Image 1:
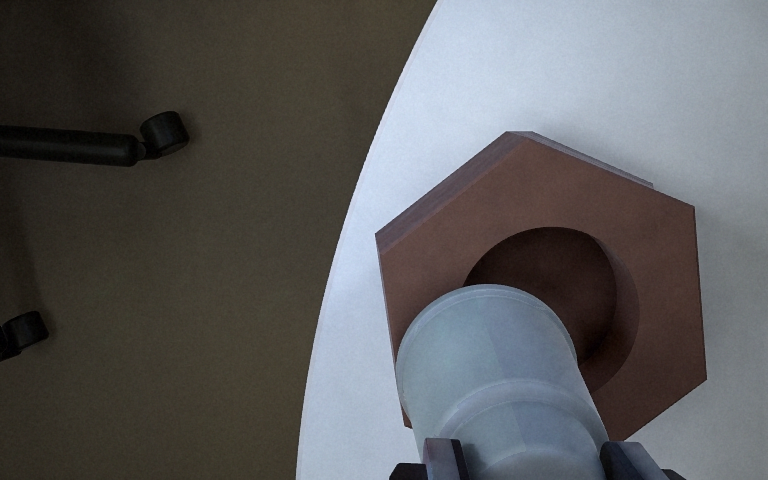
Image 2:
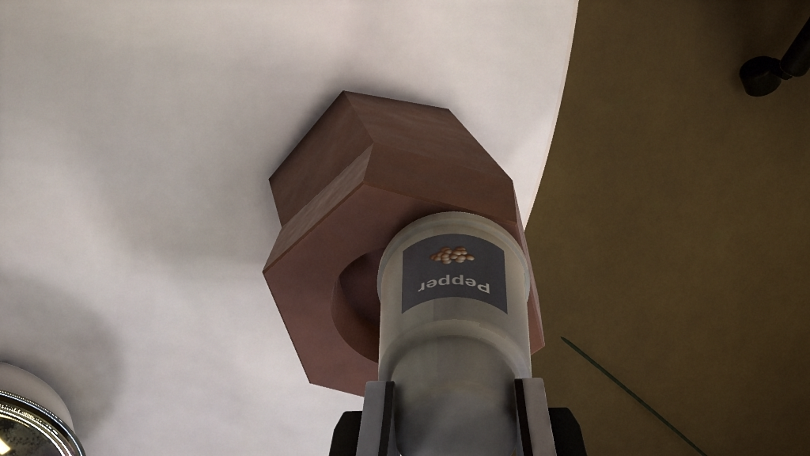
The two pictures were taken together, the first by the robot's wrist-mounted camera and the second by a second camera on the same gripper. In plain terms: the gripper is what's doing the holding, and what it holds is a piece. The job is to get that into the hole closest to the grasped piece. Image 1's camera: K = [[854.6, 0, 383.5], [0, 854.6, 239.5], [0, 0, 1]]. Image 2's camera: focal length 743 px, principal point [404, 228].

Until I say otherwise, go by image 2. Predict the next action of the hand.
Swing the piece's tail end 4° away from the camera, pivoting on its leading end. Move the piece 14 mm left and 15 mm away from the camera. Then slide it straight in.
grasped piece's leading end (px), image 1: [484, 368]
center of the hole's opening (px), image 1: [547, 318]
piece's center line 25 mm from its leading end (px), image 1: [499, 410]
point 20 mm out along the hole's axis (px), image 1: [568, 341]
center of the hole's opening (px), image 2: [405, 310]
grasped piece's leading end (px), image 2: [453, 278]
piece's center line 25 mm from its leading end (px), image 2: [453, 323]
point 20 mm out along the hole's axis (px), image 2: [399, 350]
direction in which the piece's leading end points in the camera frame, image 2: [0.05, -0.44, 0.90]
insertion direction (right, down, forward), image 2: [0.08, -0.50, 0.86]
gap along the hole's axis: 2 mm
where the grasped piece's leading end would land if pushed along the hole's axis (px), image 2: [453, 274]
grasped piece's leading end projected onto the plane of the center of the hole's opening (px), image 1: [483, 365]
